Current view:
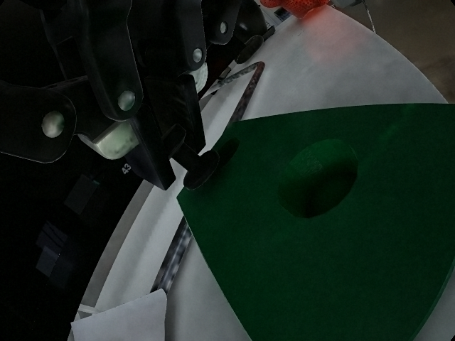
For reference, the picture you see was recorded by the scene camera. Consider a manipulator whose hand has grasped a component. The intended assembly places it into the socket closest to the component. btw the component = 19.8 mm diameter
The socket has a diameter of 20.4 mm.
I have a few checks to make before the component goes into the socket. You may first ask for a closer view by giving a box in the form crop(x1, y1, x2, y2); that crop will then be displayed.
crop(130, 100, 270, 240)
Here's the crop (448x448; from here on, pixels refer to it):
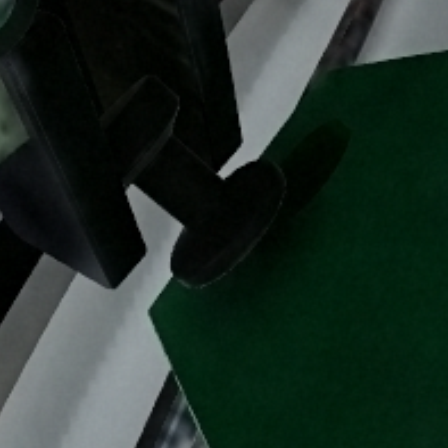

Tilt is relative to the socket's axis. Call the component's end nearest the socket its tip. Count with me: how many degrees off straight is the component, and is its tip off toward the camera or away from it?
2.4 degrees, away from the camera.

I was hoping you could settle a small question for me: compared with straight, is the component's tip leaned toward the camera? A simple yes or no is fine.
No

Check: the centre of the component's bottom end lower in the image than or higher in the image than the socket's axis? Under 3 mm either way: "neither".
lower

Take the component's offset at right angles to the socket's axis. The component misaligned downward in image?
Yes

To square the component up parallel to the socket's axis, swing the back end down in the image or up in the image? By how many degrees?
down, 3.6°

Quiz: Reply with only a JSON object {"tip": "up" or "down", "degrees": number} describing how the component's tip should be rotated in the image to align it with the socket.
{"tip": "up", "degrees": 3.6}

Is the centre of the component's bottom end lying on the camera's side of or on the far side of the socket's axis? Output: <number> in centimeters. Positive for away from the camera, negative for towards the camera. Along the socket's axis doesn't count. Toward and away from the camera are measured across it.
-0.68

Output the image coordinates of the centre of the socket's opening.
(301, 172)

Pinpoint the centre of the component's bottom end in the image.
(234, 228)

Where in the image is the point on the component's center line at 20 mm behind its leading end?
(119, 130)

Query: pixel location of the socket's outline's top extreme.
(344, 117)

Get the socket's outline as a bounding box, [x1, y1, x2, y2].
[254, 117, 351, 230]

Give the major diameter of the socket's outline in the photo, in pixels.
141 px

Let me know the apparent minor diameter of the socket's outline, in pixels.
47 px

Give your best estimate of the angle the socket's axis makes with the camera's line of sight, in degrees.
70.9°

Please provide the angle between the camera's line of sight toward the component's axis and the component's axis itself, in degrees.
70.0°

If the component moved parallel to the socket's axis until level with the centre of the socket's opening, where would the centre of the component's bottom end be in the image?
(262, 249)
